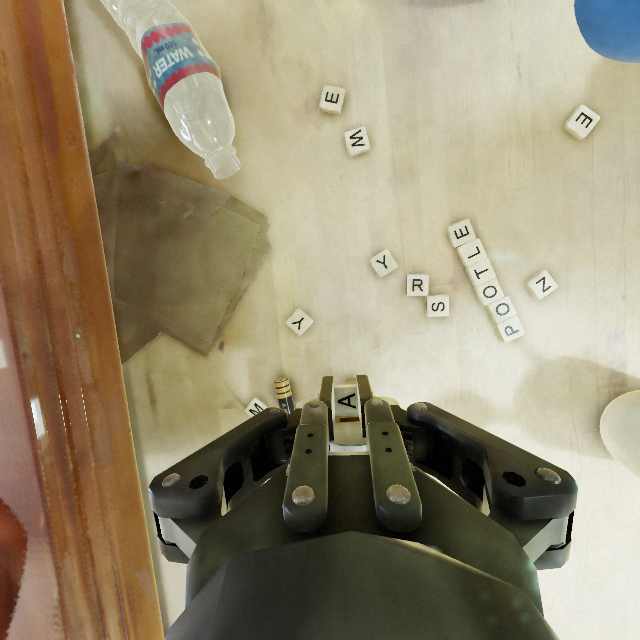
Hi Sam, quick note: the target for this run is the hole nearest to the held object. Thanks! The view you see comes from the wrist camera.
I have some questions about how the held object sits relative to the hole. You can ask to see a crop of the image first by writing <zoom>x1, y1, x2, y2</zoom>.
<zoom>290, 360, 390, 460</zoom>
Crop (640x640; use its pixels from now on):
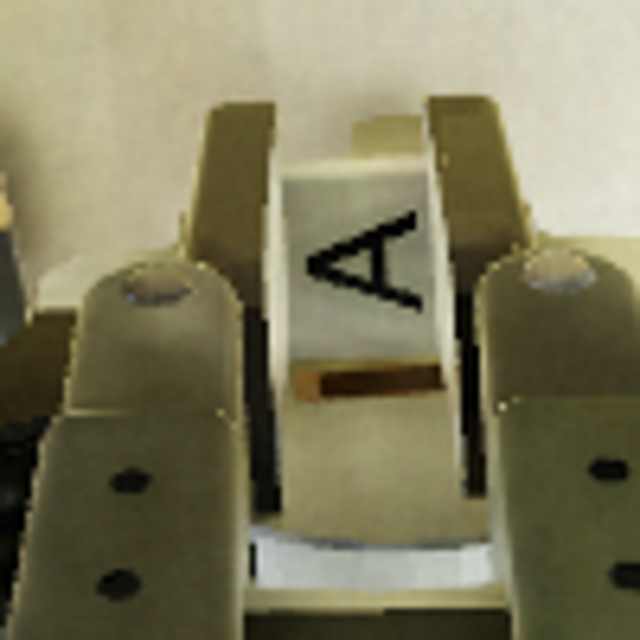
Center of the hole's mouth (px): (419, 378)
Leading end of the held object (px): (363, 351)
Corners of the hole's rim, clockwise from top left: (318, 373), (517, 359), (523, 384), (318, 399)
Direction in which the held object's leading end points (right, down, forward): [0.06, 0.99, 0.10]
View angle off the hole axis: 65°
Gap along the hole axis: 0.0034 m
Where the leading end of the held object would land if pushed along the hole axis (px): (366, 384)
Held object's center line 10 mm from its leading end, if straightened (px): (352, 254)
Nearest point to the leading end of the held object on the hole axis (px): (415, 345)

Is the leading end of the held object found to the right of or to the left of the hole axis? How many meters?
Left, 0.0053 m

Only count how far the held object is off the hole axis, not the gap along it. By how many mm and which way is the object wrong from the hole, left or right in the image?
5.3 mm left

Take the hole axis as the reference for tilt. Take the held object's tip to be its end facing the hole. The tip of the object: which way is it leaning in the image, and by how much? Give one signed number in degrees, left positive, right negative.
3°

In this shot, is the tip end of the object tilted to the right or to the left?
It's tilted to the left.

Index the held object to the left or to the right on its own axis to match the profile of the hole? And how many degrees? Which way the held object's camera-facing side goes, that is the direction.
Left, 1°

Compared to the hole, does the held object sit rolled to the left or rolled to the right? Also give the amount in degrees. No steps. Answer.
Right, 1°

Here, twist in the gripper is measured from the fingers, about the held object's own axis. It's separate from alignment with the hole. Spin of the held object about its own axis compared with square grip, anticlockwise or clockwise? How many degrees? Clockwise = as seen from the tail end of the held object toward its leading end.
Anticlockwise, 1°
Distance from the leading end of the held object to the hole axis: 0.0053 m
